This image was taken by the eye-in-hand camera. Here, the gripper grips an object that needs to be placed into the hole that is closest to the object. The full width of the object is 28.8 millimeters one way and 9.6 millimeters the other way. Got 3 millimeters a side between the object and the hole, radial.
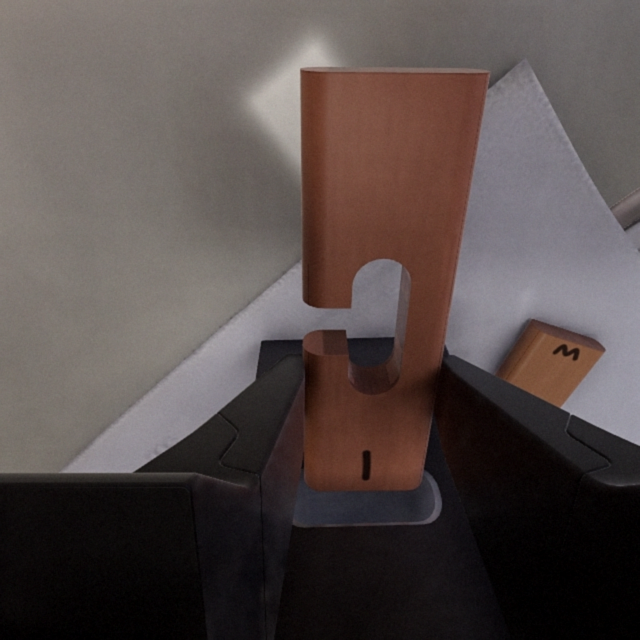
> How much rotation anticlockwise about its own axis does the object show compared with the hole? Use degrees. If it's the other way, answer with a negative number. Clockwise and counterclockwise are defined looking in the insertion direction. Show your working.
Across its leading end, its midline runs from [304, 475] to [420, 474]
Matched to the hole, that would run from [304, 475] to [420, 474]
So it's rolled about 0°
So: 0

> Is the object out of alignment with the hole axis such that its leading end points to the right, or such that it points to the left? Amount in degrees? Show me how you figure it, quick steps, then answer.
Leading end at [362, 475]
50 mm back along its center line: [376, 295]
If it were straight, that would be at [369, 296]
The difference has a component of 7.2 px to the right
At about 5.21 px/mm, that's 7.2 / 5.21 = 1.4 mm
Its back end leans asin(1.4 / 50) = 2° that way, so its leading end points to the left
So: 2° left

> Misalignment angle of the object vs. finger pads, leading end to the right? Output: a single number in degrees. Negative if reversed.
+1

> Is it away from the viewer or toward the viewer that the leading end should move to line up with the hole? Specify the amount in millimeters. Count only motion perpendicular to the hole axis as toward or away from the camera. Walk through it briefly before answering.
Leading end at [362, 475], hole at [360, 494]
Gap along the axis ≈ 1.0 mm
Pushed straight in, it lands at [362, 477]
Its miss has a component of 17.0 px away from the viewer
Scale that way ≈ 3.33 px/mm
Offset = 17.0 / 3.33 = 5.1 mm
So: 5.1 mm toward

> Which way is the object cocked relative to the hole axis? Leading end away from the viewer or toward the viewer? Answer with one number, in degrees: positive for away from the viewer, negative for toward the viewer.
-1

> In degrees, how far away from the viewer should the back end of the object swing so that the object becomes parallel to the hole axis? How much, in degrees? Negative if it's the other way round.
-1

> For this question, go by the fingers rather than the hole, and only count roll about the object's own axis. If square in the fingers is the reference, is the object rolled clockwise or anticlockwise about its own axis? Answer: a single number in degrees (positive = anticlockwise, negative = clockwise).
0
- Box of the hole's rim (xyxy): [287, 468, 435, 524]
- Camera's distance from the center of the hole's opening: 12.5 cm
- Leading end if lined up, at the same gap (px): [360, 491]
